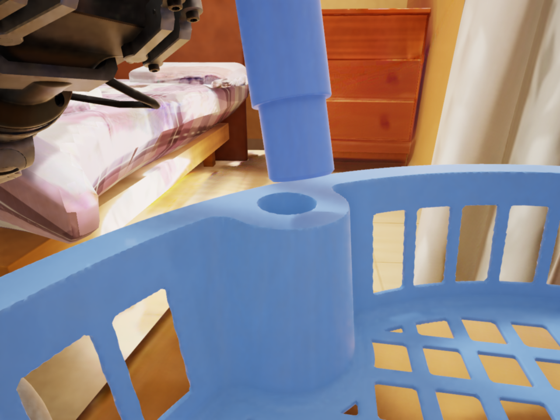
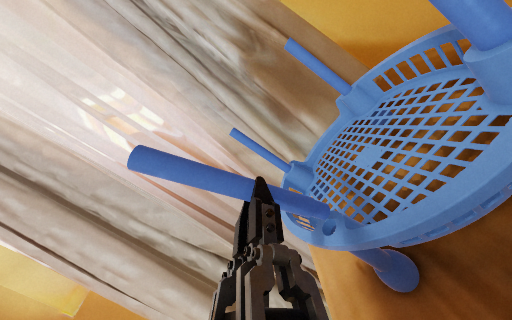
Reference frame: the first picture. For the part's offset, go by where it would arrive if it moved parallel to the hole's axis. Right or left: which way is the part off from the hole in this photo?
It's off to the right.
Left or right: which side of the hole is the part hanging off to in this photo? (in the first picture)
right
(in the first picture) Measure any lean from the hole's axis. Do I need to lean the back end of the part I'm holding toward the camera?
Yes.
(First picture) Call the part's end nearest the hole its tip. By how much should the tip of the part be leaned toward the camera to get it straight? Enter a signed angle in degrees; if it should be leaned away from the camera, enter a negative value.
-13°
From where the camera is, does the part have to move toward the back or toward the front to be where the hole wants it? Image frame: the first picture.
back
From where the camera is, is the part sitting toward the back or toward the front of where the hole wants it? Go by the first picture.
front
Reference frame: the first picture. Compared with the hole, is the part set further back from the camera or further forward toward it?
Further forward
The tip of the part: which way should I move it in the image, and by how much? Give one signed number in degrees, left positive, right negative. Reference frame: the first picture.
9°
